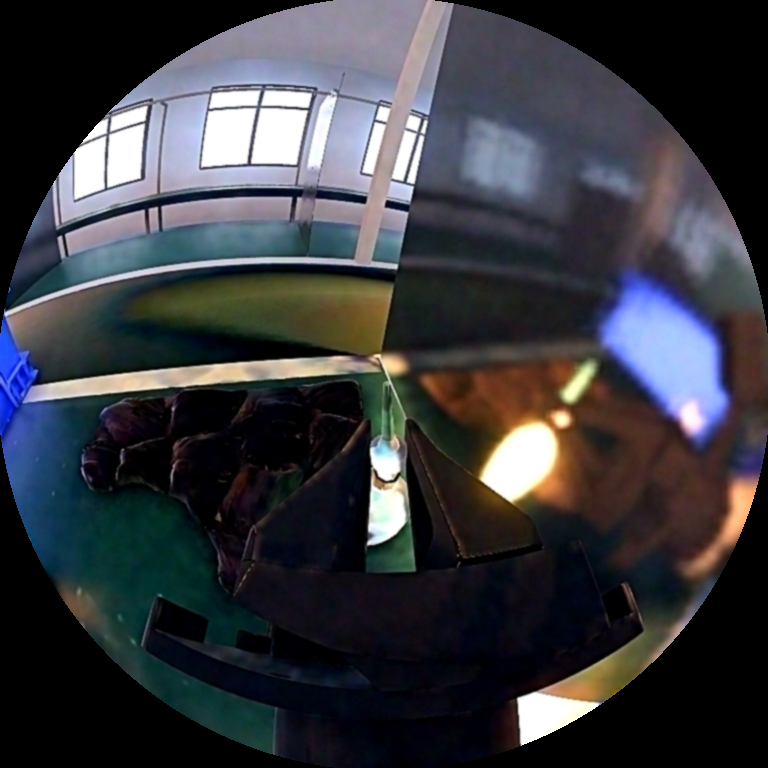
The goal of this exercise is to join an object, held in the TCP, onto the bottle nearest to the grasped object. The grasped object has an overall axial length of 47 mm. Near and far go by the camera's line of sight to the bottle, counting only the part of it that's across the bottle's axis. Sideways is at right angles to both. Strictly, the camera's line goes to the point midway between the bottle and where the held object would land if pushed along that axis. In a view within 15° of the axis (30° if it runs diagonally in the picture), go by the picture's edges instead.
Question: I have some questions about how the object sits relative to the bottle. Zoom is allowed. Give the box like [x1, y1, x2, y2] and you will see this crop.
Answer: [360, 390, 460, 490]
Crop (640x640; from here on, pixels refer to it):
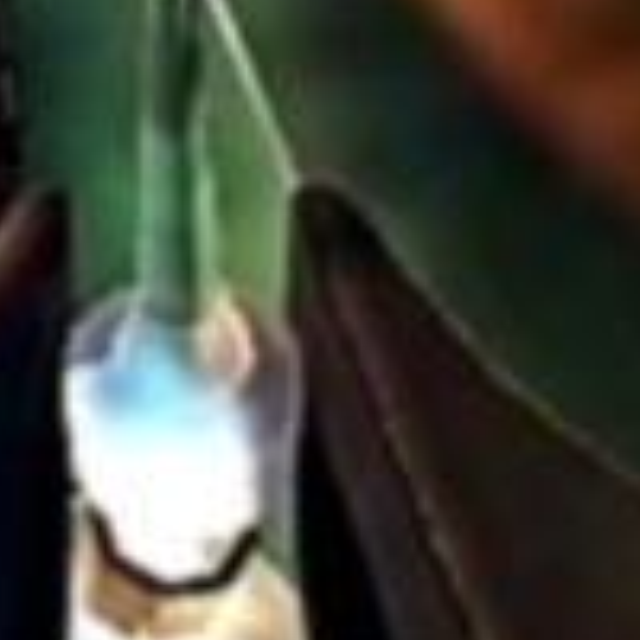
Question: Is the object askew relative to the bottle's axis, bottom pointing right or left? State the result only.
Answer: Right
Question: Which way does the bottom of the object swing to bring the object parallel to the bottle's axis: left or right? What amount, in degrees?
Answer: 13° left
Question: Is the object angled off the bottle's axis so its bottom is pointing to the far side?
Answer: Yes
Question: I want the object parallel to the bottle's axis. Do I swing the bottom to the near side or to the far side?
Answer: Near side
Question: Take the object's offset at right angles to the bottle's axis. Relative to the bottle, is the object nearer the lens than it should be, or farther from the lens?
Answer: Farther
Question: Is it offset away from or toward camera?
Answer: Away
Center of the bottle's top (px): (173, 521)
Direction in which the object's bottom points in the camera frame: [0.03, 0.72, 0.69]
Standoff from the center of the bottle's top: 2 mm
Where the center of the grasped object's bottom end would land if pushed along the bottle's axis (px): (176, 461)
